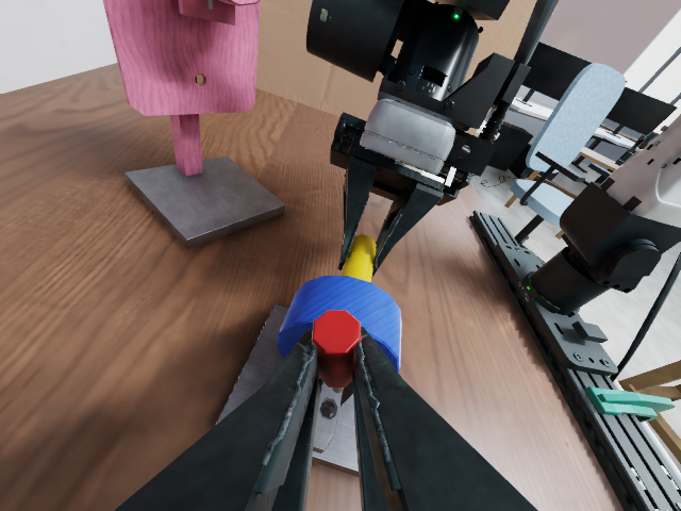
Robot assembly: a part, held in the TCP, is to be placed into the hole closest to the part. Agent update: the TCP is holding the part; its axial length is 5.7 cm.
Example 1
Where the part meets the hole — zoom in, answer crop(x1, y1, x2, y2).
crop(290, 320, 400, 430)
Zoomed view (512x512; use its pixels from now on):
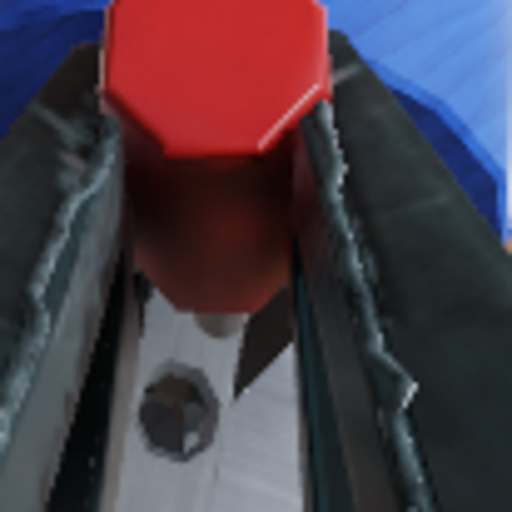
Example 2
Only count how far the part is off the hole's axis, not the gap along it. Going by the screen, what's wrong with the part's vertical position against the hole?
It's high
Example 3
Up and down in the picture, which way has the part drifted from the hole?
Up
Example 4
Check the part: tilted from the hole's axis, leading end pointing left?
No
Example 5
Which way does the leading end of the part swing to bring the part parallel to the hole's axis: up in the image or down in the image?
Down
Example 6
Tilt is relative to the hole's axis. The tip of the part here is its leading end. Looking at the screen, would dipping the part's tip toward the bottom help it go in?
Yes
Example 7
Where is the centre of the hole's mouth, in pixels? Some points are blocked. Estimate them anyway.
(175, 409)
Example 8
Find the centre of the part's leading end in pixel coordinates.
(221, 327)
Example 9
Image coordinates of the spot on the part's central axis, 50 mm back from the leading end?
(216, 92)
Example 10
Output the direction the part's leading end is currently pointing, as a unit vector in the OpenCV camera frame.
[0.00, 0.69, 0.72]
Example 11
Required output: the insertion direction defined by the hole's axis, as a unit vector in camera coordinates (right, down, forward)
[-0.29, 0.68, 0.67]
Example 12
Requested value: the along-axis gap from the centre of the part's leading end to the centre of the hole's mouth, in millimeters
10.5 mm
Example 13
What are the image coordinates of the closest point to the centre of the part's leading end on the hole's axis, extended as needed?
(204, 377)
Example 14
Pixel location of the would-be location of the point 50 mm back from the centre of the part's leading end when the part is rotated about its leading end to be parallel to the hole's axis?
(420, 88)
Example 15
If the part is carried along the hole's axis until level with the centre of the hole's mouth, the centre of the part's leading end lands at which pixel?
(193, 361)
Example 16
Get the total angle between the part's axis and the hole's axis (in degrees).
17.0 deg
